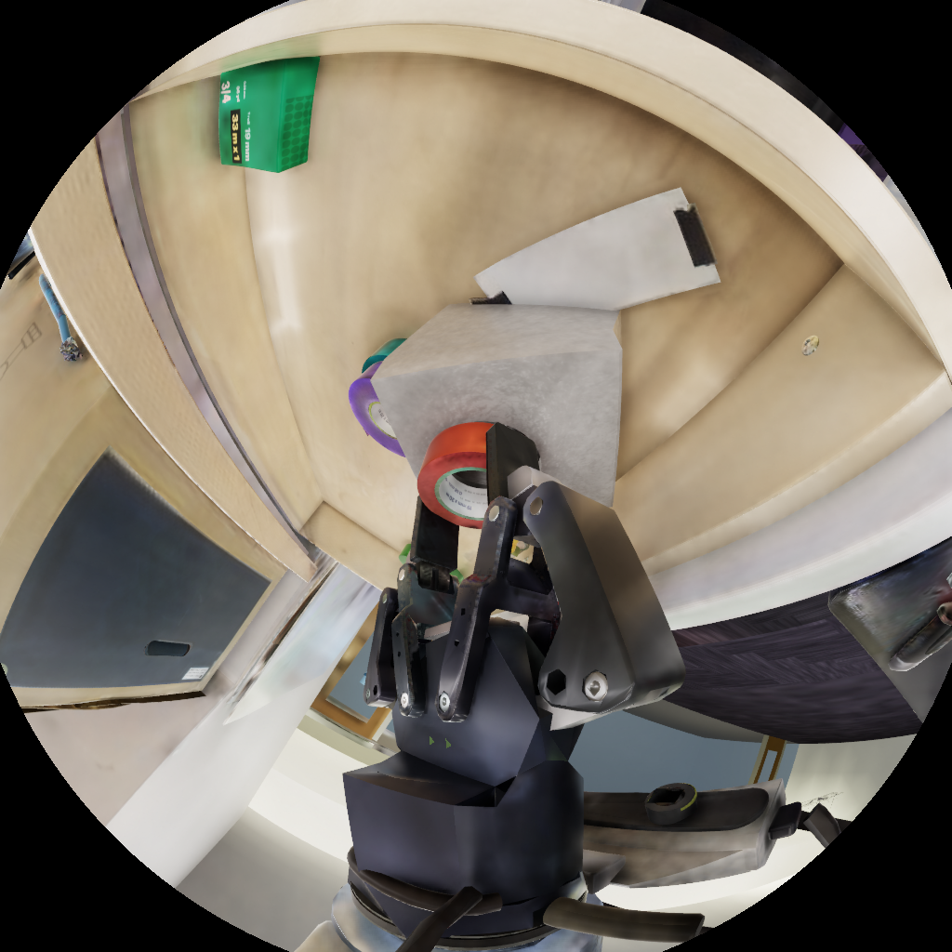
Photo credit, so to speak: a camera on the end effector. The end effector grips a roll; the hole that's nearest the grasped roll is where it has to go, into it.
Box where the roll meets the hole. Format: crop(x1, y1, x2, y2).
crop(390, 380, 600, 590)
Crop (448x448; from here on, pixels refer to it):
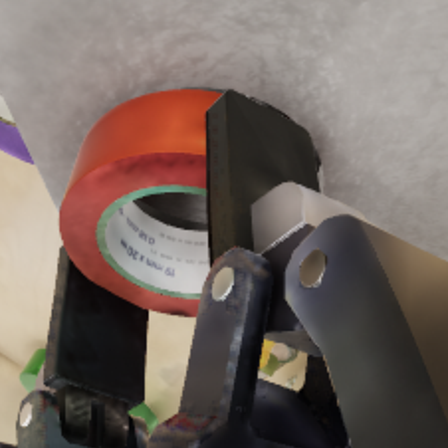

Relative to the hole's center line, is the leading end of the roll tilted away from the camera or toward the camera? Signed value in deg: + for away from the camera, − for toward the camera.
0

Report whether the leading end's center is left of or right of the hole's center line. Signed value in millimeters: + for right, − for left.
-2.2

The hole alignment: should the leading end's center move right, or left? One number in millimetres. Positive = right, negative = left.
2.2

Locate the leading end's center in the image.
(194, 181)

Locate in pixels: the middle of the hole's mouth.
(204, 182)

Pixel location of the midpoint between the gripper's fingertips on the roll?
(175, 178)

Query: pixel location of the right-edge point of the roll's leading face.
(312, 200)

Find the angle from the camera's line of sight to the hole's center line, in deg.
46°

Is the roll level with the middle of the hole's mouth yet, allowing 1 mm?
Yes

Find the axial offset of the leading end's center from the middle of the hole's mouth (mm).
0.9 mm

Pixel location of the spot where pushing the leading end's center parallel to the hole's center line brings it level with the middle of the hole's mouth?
(195, 178)
